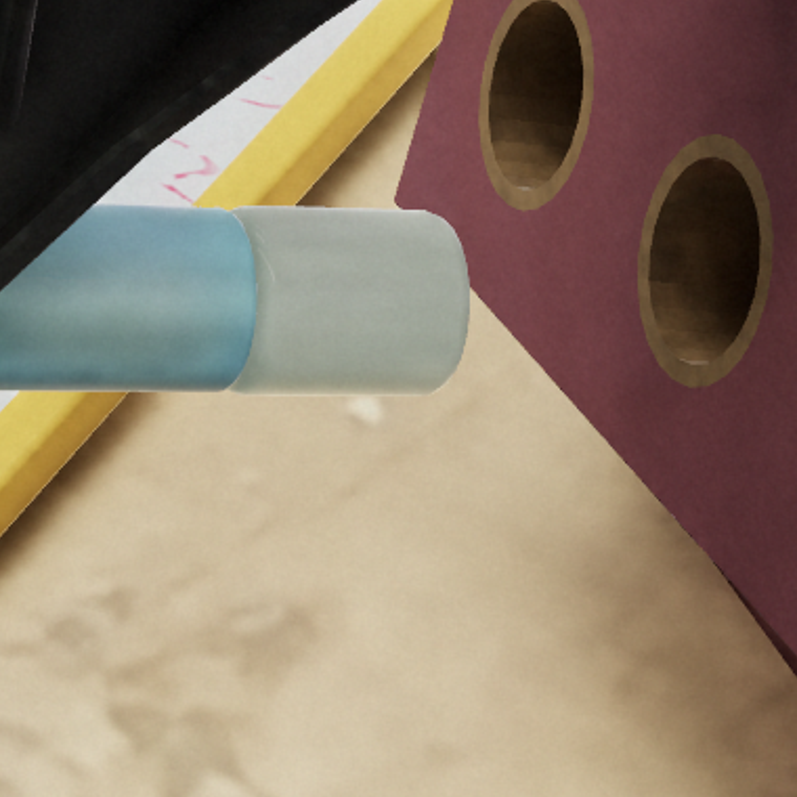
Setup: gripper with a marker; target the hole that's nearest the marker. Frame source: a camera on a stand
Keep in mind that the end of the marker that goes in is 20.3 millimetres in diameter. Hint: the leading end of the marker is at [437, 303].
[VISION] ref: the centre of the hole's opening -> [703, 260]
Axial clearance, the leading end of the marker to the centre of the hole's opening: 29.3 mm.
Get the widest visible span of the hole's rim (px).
210 px
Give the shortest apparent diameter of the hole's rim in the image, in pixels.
110 px
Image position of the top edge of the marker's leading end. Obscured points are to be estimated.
[440, 212]
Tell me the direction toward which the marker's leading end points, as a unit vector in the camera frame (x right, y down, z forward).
[0.92, 0.03, 0.38]
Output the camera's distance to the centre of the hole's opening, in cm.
43.0 cm
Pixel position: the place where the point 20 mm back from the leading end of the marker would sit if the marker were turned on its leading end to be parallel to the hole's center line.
[273, 288]
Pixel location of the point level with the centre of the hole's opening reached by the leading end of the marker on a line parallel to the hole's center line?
[665, 324]
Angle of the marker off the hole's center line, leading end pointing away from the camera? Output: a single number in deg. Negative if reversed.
-2
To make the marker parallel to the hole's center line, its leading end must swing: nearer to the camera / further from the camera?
Further
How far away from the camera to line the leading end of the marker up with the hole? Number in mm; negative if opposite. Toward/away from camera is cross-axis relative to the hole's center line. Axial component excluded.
-6.8
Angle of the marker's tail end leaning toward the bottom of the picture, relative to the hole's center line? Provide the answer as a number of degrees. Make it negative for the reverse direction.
4
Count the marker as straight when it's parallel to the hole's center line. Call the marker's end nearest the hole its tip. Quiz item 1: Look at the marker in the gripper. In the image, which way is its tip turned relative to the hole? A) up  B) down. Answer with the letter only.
A
